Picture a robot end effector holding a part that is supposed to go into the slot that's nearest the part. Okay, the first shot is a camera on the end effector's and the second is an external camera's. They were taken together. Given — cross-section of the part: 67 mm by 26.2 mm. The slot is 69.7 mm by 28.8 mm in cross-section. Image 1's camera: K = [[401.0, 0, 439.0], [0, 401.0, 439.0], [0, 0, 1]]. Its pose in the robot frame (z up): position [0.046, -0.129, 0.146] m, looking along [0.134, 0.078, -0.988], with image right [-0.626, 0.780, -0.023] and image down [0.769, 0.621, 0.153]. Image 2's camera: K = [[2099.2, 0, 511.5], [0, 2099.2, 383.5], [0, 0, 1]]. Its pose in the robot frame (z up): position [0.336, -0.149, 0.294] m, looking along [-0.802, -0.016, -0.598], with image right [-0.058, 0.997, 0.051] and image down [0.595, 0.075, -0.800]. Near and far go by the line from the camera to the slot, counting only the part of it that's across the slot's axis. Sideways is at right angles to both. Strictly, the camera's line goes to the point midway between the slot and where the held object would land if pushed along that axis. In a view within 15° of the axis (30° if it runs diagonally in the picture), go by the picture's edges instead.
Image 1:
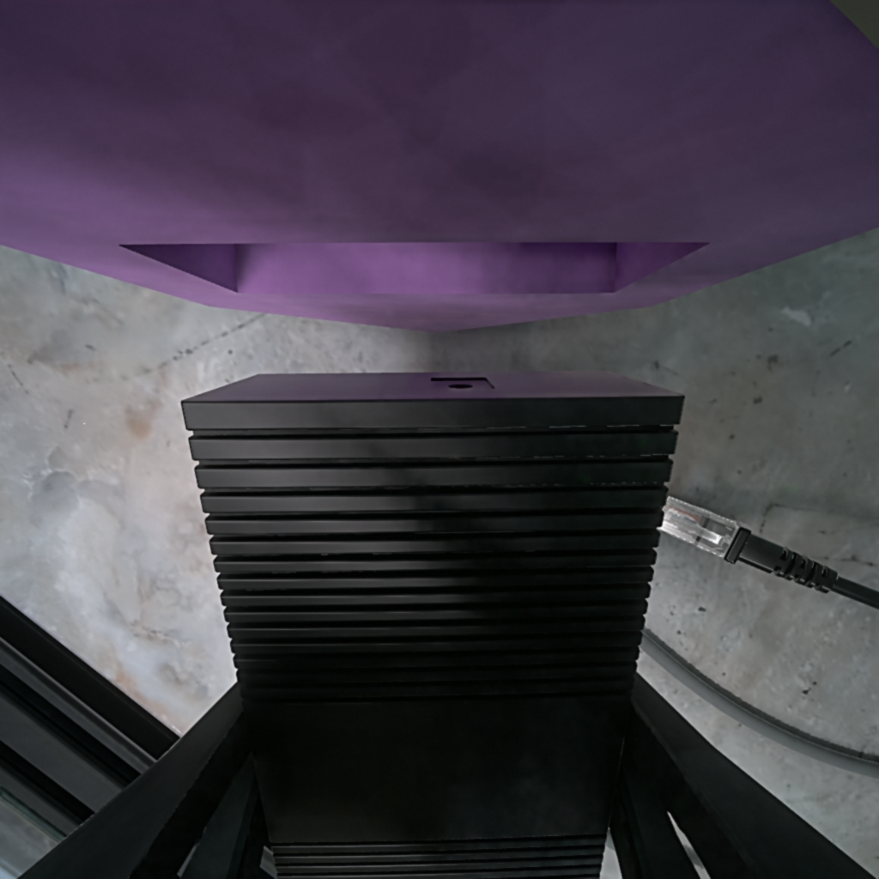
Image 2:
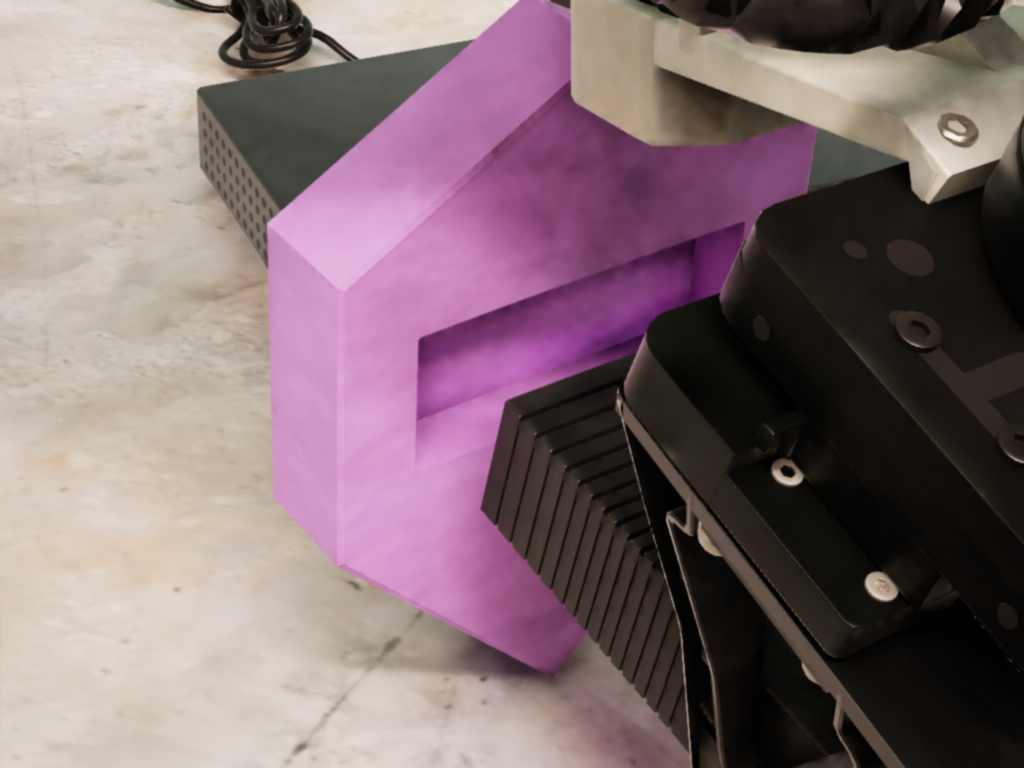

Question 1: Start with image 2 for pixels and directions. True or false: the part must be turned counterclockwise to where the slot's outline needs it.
True
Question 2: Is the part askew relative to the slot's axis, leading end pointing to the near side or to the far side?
near side
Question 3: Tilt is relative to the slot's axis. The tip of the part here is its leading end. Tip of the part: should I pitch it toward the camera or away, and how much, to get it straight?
Away, 7°
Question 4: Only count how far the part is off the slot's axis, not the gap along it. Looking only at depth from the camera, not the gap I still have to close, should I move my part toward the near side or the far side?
Toward the near side.
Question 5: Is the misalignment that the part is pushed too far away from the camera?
Yes
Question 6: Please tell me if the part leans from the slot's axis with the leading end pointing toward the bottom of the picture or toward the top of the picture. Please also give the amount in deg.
up, 5°
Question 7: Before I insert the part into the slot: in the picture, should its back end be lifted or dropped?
Lifted
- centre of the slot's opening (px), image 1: [418, 274]
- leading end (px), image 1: [434, 382]
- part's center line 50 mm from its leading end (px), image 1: [437, 633]
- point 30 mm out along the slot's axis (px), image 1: [418, 467]
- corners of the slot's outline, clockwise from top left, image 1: [113, 243], [713, 241], [612, 293], [239, 293]
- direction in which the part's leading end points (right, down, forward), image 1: [-0.01, -0.95, -0.30]
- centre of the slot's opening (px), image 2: [583, 343]
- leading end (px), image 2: [651, 395]
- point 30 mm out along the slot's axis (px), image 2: [692, 434]
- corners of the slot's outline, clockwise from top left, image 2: [418, 336], [745, 219], [727, 350], [414, 474]
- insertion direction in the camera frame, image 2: [-0.58, -0.51, 0.64]
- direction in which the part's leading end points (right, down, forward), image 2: [-0.57, -0.62, 0.54]
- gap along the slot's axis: 16 mm
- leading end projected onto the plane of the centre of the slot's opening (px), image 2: [594, 347]
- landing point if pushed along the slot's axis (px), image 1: [434, 276]
